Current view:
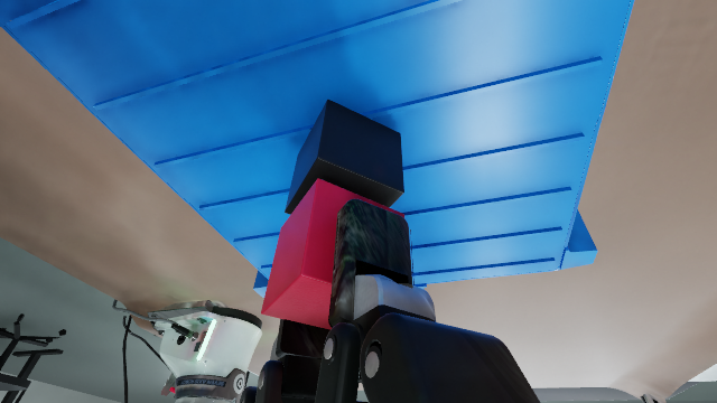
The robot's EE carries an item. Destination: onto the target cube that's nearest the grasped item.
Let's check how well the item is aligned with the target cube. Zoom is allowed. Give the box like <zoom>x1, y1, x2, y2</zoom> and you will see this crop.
<zoom>240, 100, 450, 310</zoom>
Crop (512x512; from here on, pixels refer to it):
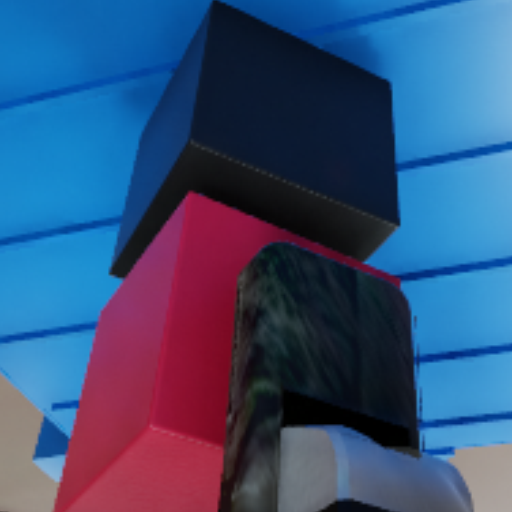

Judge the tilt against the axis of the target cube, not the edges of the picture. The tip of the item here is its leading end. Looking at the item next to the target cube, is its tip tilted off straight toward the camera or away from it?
Its tip is tilted off toward the camera.

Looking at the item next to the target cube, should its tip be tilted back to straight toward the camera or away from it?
Its tip should be tilted back away from the camera.

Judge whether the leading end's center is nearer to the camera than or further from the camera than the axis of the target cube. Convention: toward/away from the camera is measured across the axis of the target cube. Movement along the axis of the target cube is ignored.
further

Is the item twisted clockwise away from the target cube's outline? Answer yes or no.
Yes

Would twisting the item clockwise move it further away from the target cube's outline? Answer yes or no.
Yes

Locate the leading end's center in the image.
[244, 294]

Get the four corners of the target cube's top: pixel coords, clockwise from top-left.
[188, 139], [403, 226], [293, 338], [106, 276]

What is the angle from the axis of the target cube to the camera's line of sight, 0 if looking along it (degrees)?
50

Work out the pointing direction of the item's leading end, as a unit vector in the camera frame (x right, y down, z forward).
[0.05, -0.78, 0.63]

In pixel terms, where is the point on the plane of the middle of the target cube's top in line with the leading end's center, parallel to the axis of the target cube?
[247, 262]
